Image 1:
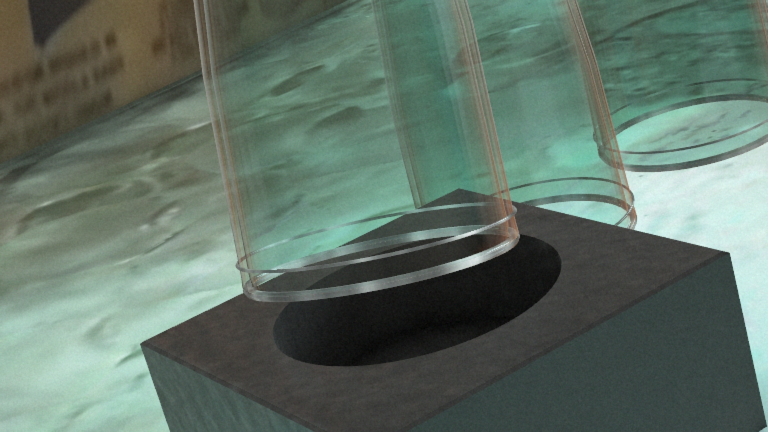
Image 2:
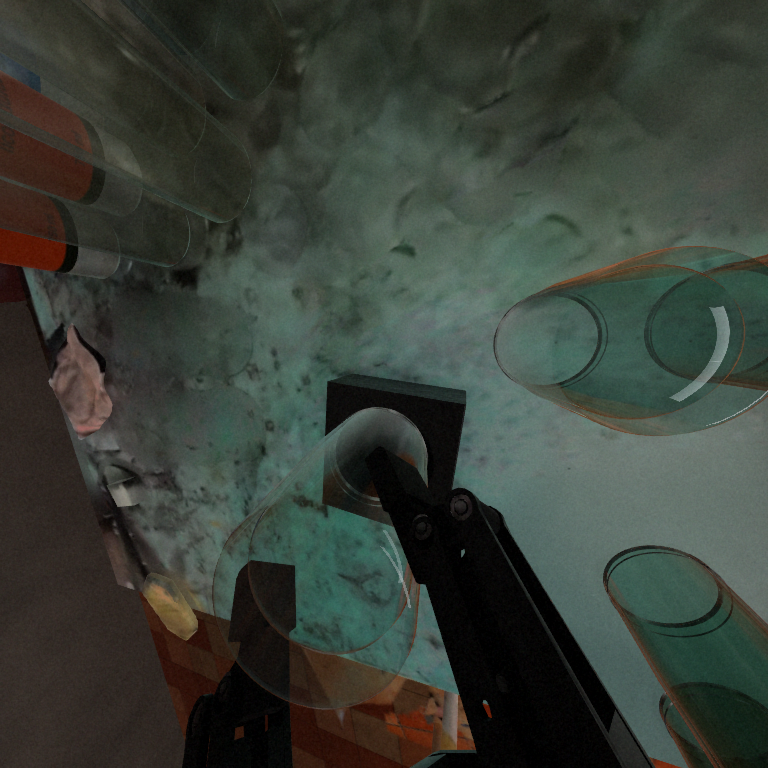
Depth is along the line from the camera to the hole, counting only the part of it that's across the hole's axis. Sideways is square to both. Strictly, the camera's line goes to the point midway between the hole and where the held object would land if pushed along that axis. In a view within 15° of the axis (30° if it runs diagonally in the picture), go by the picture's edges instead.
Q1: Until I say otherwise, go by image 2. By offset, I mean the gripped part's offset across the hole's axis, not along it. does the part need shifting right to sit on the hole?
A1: yes
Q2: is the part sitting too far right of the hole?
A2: no
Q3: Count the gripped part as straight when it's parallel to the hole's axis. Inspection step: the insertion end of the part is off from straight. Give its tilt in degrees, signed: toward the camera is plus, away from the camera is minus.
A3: -12°
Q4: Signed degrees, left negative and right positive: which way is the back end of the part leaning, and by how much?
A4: +5°
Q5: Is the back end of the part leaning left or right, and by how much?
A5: Right, 5°
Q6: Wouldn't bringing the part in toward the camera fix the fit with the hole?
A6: No
